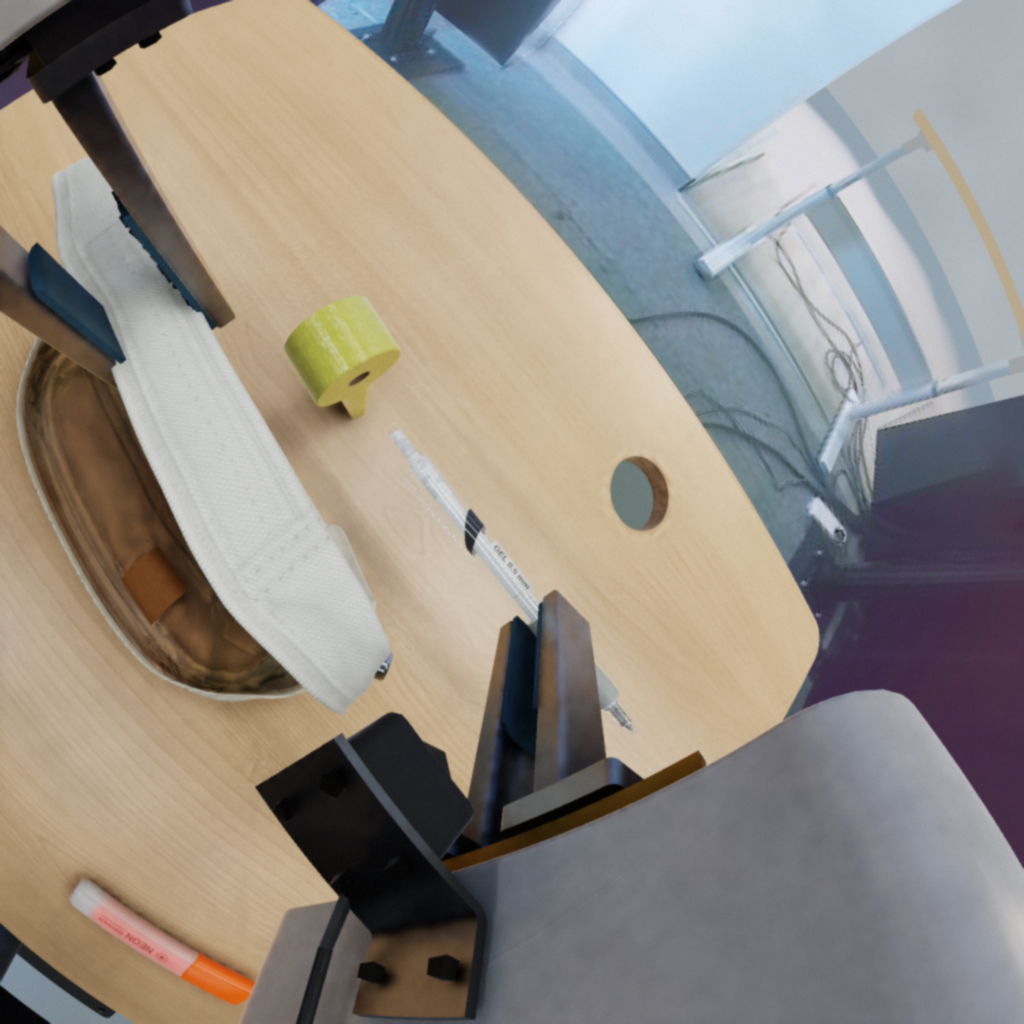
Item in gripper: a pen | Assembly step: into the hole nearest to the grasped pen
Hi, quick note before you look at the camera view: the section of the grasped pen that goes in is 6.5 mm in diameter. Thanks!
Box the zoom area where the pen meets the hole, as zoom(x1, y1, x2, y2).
zoom(290, 330, 460, 500)
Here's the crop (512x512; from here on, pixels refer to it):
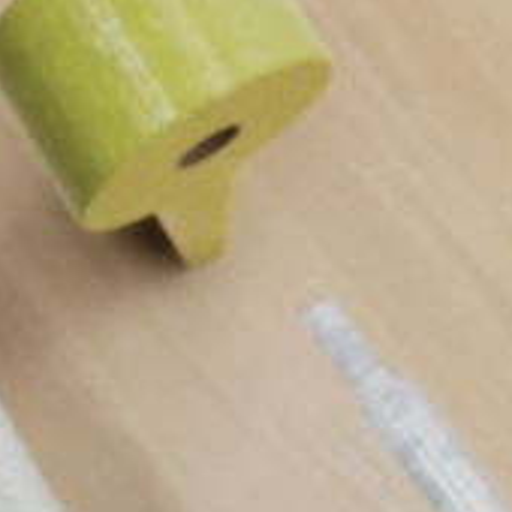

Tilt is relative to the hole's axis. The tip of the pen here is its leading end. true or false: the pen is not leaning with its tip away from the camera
false

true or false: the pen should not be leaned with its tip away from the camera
true

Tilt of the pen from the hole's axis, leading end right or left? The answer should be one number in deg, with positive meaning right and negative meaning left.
-4

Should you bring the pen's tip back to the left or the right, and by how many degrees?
The right, 4°
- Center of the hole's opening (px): (209,146)
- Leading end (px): (302,292)
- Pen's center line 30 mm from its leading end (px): (447,480)
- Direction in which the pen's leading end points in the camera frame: [-0.62, -0.78, 0.05]
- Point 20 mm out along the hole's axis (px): (291,276)
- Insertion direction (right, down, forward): [-0.54, -0.83, -0.15]
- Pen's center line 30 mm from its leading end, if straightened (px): (434,494)
